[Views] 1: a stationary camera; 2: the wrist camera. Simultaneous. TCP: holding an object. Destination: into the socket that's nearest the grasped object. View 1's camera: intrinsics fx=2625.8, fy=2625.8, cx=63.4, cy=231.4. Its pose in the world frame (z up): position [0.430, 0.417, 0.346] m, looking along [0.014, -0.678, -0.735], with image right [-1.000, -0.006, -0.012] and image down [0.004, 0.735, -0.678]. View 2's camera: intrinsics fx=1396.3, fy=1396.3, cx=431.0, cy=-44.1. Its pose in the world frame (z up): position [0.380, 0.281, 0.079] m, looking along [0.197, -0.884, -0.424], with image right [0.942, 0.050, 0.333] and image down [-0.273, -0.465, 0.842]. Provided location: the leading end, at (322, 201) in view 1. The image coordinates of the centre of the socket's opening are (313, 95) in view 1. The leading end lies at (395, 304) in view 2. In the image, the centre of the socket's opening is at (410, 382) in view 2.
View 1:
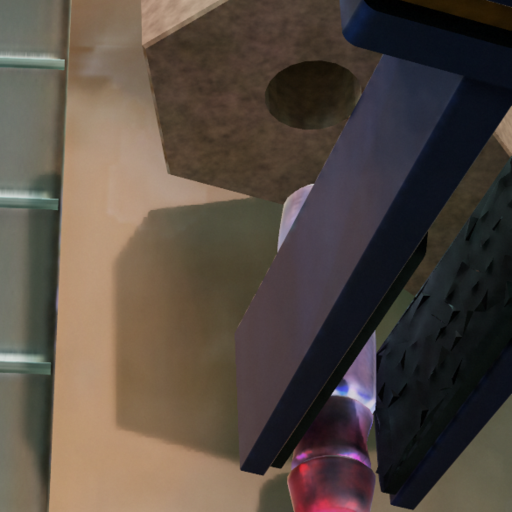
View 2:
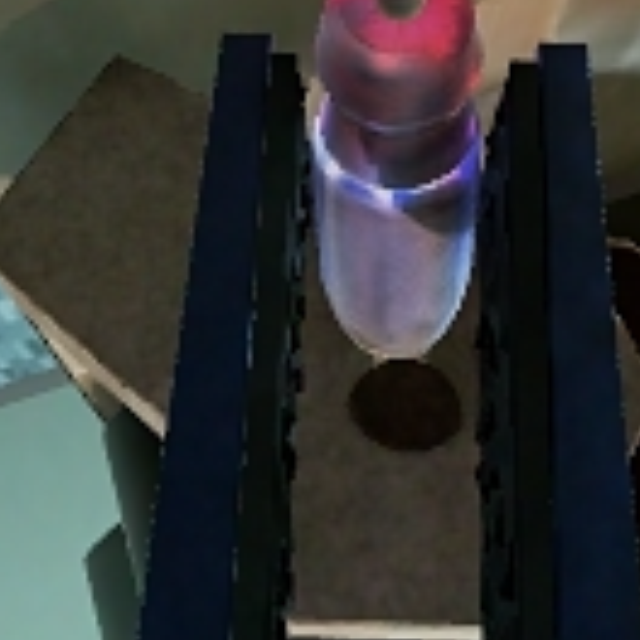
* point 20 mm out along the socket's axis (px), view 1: (320, 185)
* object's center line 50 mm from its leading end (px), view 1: (331, 479)
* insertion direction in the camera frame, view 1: [0.01, -0.74, 0.68]
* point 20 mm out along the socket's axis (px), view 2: (417, 344)
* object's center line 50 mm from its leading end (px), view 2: (399, 52)
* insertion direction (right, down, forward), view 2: [-0.05, 0.47, 0.88]
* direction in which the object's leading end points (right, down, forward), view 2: [-0.03, 0.58, 0.81]
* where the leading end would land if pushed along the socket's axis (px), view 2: (390, 343)
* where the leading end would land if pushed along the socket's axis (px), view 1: (315, 117)

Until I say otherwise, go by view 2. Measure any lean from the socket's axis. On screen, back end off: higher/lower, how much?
Higher, 8°

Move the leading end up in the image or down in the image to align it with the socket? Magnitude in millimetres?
down, 4.4 mm

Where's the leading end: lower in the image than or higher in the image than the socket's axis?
higher

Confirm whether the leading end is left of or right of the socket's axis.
left

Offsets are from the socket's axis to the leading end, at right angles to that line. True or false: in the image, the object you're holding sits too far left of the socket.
True

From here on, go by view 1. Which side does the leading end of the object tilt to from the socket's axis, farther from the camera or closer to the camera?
closer

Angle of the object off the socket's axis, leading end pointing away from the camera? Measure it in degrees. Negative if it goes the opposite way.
-8
